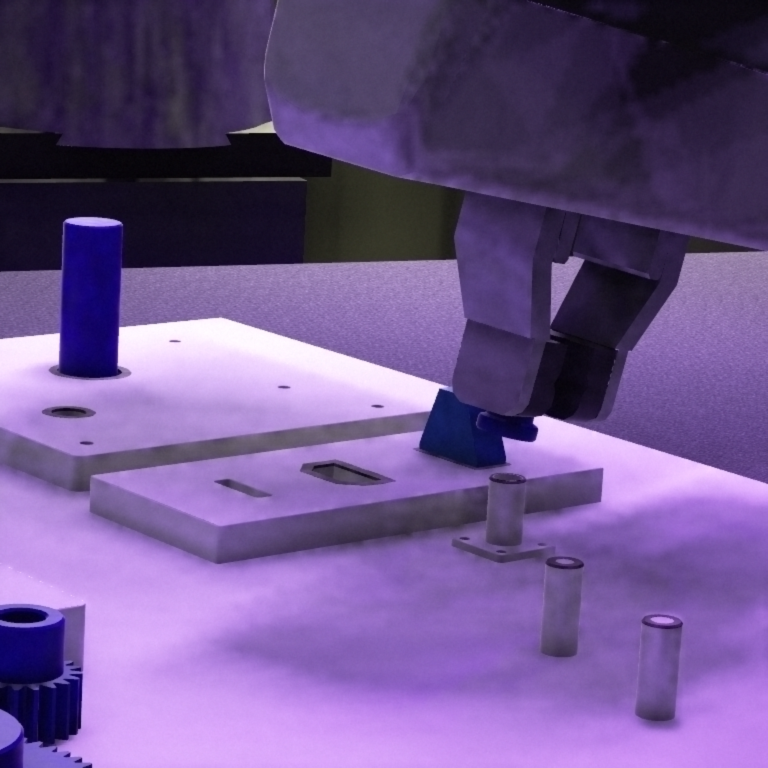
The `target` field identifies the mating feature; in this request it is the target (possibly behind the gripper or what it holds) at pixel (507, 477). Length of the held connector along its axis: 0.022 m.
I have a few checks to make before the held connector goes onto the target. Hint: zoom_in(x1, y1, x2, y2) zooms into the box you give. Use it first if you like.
zoom_in(440, 420, 550, 530)
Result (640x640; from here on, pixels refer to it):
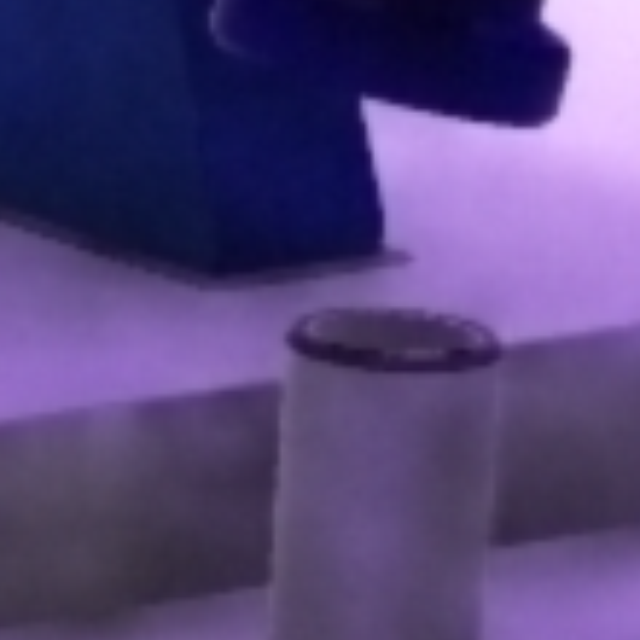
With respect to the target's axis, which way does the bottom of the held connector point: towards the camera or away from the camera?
towards
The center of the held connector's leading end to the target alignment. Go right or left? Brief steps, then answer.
Bottom at [380, 82], target at [394, 332]
Gap along the axis ≈ 10.2 mm
Pushed straight on, it lands at [363, 340]
Its miss has a component of 30.7 px left
Scale that way ≈ 26.02 px/mm
Offset = 30.7 / 26.02 = 1.2 mm
So: right
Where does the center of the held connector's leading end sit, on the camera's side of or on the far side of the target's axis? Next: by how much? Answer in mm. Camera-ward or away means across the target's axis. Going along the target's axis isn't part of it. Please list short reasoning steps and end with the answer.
Bottom at [380, 82], target at [394, 332]
Gap along the axis ≈ 10.2 mm
Pushed straight on, it lands at [363, 340]
Its miss has a component of 10.7 px towards the camera
Scale that way ≈ 6.23 px/mm
Offset = 10.7 / 6.23 = 1.7 mm
So: camera's side, 1.7 mm
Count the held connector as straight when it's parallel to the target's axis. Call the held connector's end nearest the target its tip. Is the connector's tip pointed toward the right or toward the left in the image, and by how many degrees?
Toward the left, 10°
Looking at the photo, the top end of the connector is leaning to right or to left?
right
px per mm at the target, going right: 26.0
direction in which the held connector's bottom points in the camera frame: [-0.24, 0.96, 0.10]
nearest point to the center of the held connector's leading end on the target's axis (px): [411, 74]
